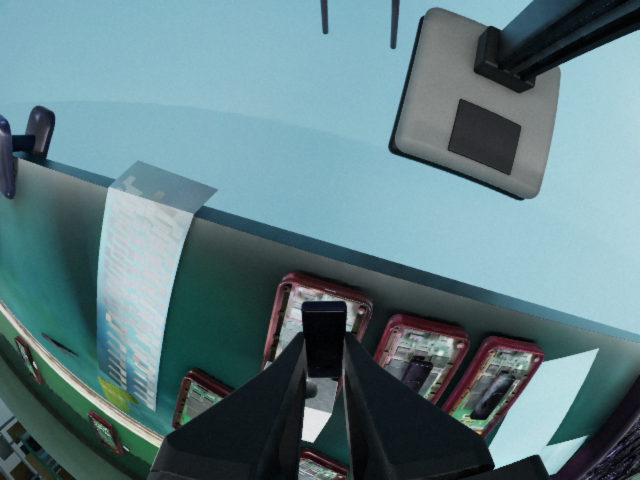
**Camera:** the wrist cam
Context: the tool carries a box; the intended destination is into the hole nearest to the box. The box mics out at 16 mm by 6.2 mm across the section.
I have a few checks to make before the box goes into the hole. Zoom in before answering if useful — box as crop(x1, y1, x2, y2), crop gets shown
crop(260, 260, 430, 430)
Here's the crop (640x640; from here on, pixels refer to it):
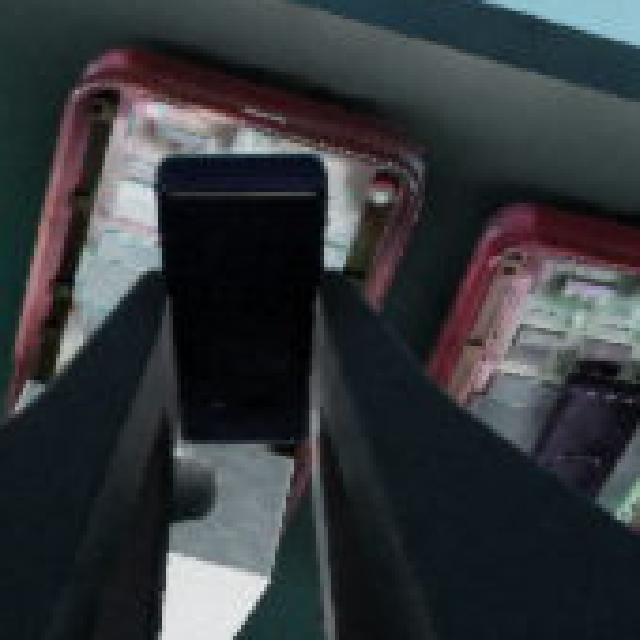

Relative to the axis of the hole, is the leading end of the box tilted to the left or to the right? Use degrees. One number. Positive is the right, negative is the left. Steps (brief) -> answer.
Leading end at (244, 430)
30 mm back along its center line: (242, 277)
If it were straight, that would be at (306, 282)
The difference has a component of 61.6 px to the left
At about 9.81 px/mm, that's 61.6 / 9.81 = 6.3 mm
Its rear end leans asin(6.3 / 30) = 12° that way, so its leading end points to the right
So: 12

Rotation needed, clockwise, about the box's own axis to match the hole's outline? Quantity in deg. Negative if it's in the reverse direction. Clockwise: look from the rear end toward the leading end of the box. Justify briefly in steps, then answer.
Across its leading end, its midline runs from (178, 430) to (309, 428)
Matched to the hole, that would run from (180, 419) to (308, 439)
So it's rolled about 12° anticlockwise
So: 12

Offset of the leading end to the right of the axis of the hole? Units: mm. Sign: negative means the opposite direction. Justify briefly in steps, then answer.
Leading end at (244, 430), hole at (139, 475)
Gap along the axis ≈ 15.9 mm
Pushed straight in, it lands at (218, 488)
Its miss has a component of 79.1 px to the right
Scale that way ≈ 7.55 px/mm
Offset = 79.1 / 7.55 = 10.5 mm
So: 10.5
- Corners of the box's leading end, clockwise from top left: (179, 412), (308, 410), (310, 447), (178, 448)
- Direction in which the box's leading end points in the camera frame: [0.02, 0.85, 0.52]
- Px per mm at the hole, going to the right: 7.6
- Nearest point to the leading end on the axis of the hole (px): (157, 415)
